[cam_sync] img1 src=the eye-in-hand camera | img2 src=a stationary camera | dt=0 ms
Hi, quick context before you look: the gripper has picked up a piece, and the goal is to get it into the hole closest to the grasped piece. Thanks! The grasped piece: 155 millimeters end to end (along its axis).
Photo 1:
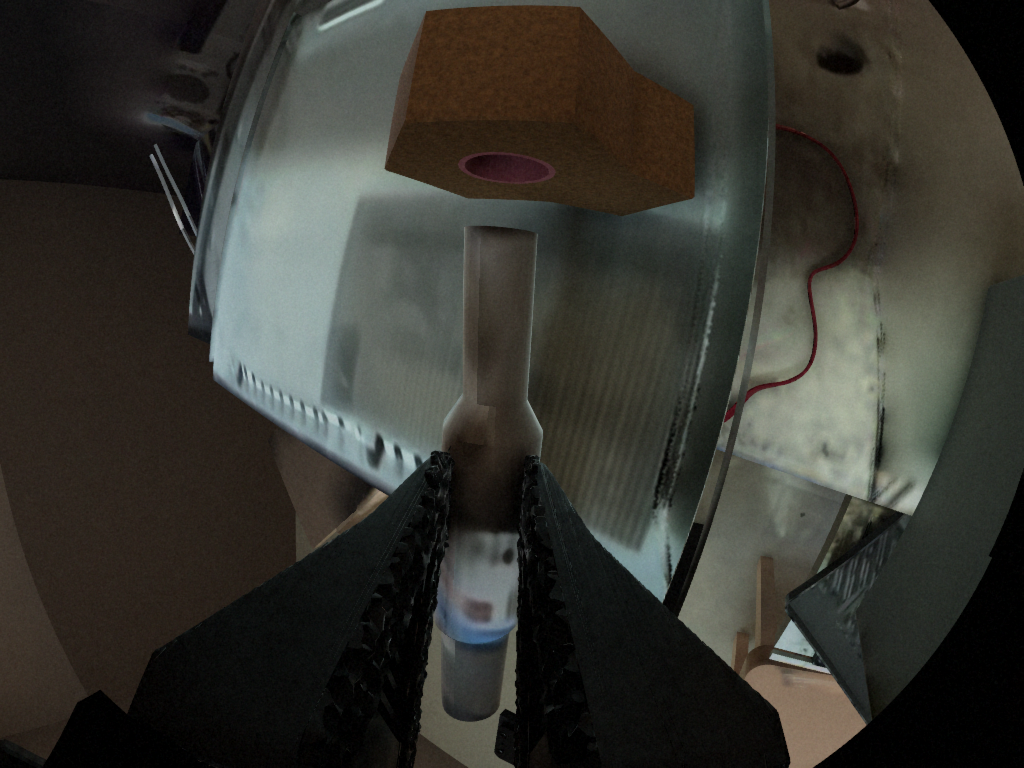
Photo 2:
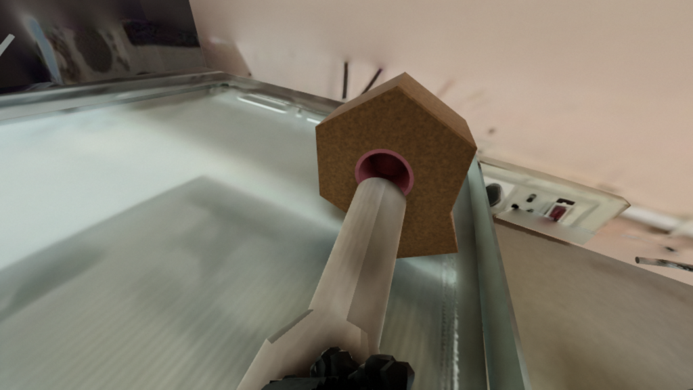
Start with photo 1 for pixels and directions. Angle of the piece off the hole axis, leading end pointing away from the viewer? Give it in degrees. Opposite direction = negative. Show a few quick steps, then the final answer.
If it were straight, the piece would be seen about 78° from end-on
It's seen about 83° from end-on
Its tail end leans 83 - 78 = 5° away from the viewer, so its leading end points toward the viewer
Answer: -5
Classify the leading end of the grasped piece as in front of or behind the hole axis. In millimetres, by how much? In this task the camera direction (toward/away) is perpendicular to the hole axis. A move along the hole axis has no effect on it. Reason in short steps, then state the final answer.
Photo 1: leading end at (501, 228), hole at (506, 169)
Photo 2: leading end at (380, 198), hole at (383, 176)
Let g be the gap along the axis, d the offset away from photo 1's camera, and s the offset to the right in photo 1
s ≈ 0.0 mm
In photo 1 it looks 13.9 mm out along the axis: 0.94 g + 0.34 d = 13.9
In photo 2 it looks 1.0 mm across the axis (right is positive): -0.54 d + 0.84 s = 1.0
Solving: g = 15.5 mm, d = -1.9 mm
Answer: 1.9 mm in front
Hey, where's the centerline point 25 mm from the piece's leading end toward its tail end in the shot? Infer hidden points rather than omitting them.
(492, 336)
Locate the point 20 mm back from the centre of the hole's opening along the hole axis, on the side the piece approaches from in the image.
(499, 249)
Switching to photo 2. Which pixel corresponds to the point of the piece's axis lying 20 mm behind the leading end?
(362, 247)
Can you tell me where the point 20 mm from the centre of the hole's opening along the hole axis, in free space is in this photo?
(373, 210)
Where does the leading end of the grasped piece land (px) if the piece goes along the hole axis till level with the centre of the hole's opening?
(387, 174)
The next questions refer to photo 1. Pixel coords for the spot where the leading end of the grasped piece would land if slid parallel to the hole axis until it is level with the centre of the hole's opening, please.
(507, 166)
